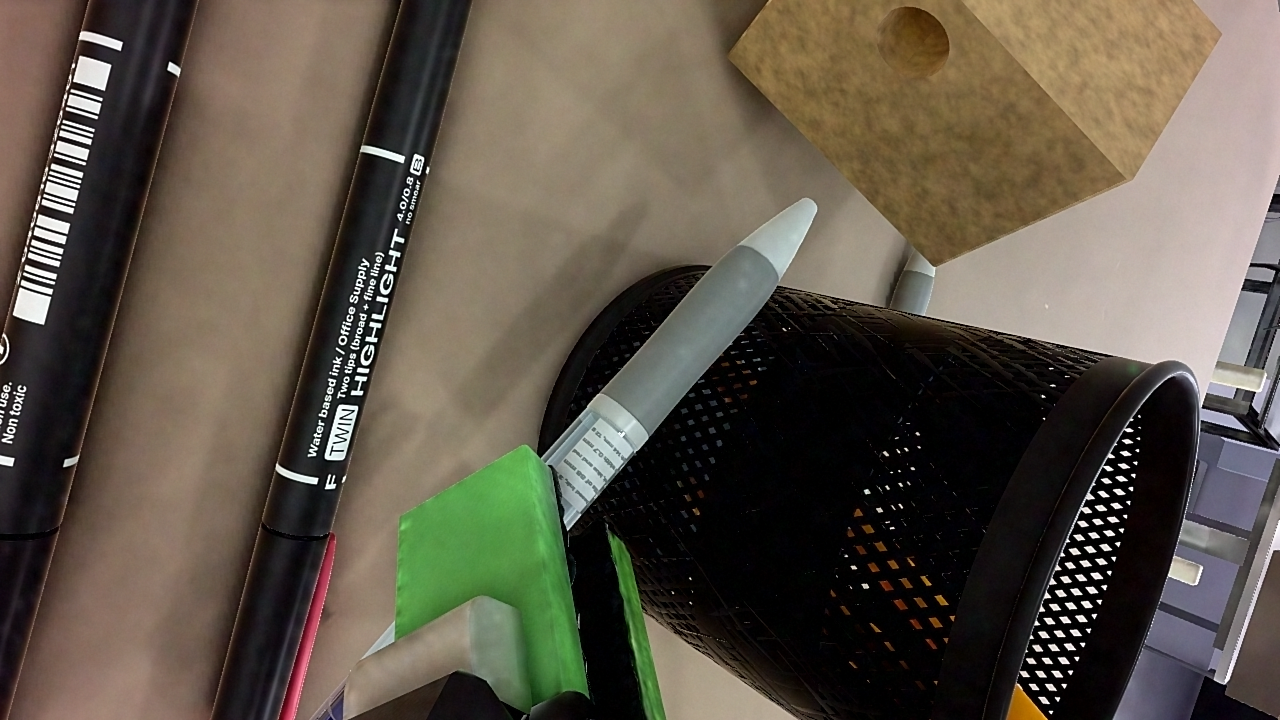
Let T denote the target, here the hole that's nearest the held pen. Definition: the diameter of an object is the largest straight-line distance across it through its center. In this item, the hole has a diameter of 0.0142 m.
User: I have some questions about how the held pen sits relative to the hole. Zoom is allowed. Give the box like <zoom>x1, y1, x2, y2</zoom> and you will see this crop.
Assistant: <zoom>610, 0, 1100, 490</zoom>
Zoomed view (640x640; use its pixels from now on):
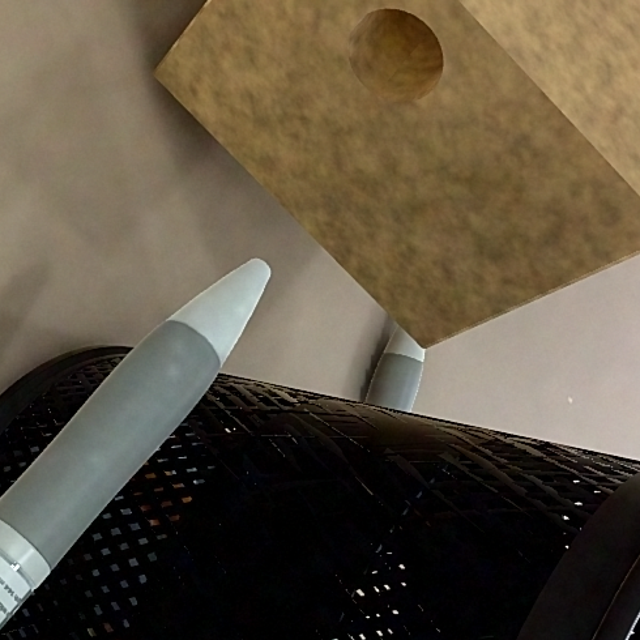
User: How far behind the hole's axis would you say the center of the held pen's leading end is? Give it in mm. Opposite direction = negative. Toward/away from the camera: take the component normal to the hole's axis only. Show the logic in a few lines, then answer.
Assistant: Leading end at (261, 267), hole at (394, 57)
Gap along the axis ≈ 35.1 mm
Pushed straight in, it lands at (388, 114)
Its miss has a component of 48.2 px away from the viewer
Scale that way ≈ 5.85 px/mm
Offset = 48.2 / 5.85 = 8.2 mm
So: 8.2
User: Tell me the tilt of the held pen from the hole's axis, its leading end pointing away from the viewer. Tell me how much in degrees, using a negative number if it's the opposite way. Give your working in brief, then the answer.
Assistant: If it were straight, the held pen would be seen about 53° from end-on
It's seen about 59° from end-on
Its tail end leans 59 - 53 = 6° away from the viewer, so its leading end points toward the viewer
So: -6
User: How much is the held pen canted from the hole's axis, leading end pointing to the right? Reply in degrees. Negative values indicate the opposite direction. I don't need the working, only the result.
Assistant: 1
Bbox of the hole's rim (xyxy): [347, 8, 443, 102]
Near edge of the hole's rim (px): (423, 21)
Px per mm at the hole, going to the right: 7.2
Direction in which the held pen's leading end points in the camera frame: [0.65, -0.72, 0.25]
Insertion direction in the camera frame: [0.61, -0.71, 0.35]
